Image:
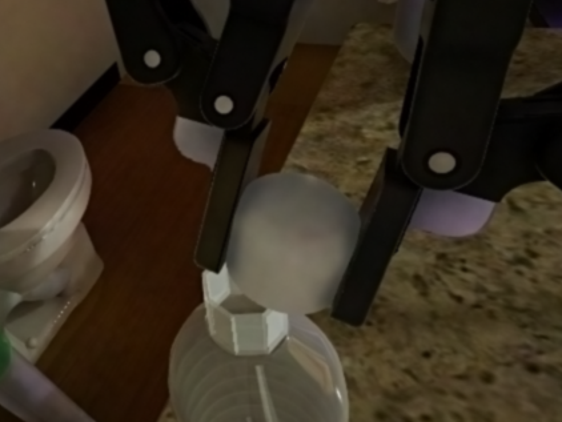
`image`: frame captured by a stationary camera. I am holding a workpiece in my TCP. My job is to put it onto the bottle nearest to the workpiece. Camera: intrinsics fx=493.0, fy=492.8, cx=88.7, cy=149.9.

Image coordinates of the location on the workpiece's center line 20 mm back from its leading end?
(298, 213)
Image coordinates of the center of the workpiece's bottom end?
(282, 265)
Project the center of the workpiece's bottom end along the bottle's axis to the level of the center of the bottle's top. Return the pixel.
(282, 287)
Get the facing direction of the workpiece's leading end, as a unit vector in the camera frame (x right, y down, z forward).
[0.07, 0.75, 0.65]
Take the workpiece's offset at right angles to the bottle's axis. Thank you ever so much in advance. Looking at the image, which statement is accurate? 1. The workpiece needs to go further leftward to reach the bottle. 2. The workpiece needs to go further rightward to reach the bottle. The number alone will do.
1
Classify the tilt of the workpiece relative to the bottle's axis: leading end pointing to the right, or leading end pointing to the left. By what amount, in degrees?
left, 10.7°
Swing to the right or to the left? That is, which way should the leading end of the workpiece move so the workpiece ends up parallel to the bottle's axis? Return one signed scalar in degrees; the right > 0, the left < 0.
+10.7
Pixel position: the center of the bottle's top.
(242, 283)
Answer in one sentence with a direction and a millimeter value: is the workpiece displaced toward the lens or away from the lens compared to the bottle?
It is displaced 0.9 mm toward the lens.
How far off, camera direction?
0.9 mm too close to the camera.
